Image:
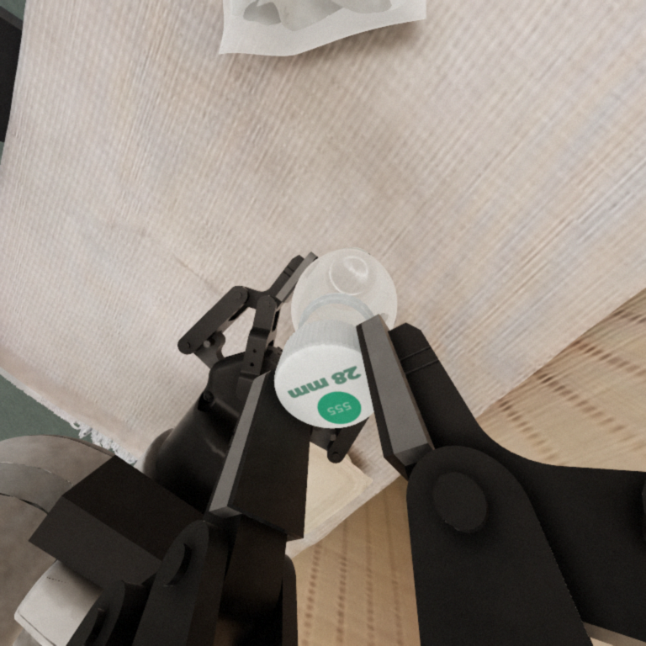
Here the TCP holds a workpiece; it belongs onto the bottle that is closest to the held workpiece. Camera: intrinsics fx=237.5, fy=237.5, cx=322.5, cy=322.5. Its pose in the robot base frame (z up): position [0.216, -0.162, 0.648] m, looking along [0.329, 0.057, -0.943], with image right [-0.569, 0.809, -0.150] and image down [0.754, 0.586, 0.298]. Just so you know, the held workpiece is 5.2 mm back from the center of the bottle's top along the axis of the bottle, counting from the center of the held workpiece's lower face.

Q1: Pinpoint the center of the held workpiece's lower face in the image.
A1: [330, 362]
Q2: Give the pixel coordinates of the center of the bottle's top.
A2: [333, 349]
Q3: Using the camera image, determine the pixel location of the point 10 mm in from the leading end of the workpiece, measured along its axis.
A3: [328, 383]
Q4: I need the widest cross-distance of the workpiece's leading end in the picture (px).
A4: 97
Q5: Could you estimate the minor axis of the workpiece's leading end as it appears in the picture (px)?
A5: 80
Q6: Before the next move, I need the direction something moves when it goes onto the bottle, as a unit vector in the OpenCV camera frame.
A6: [0.15, -0.30, 0.94]
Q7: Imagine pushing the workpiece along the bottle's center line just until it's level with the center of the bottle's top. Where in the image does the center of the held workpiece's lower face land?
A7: [332, 355]
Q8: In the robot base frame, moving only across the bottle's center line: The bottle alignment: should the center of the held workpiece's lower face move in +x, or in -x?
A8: -x
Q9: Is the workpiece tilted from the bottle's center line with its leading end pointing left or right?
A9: left
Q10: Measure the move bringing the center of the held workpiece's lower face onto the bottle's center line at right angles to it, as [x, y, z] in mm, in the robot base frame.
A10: [-2.1, -1.0, 0.0]
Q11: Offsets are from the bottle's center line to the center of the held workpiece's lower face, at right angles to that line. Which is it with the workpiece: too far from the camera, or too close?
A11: Too far from the camera, 2 mm.
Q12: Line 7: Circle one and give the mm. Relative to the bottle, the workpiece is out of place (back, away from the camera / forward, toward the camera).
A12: Back, away from the camera, 2 mm
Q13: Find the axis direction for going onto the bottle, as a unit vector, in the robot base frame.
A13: [0.00, 0.00, -1.00]
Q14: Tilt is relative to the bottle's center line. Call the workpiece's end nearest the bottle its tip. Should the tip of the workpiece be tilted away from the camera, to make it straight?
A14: Yes
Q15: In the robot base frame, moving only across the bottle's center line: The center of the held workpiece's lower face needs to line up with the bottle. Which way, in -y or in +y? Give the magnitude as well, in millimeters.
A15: 1 mm -y
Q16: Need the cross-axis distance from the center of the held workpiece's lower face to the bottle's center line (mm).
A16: 2
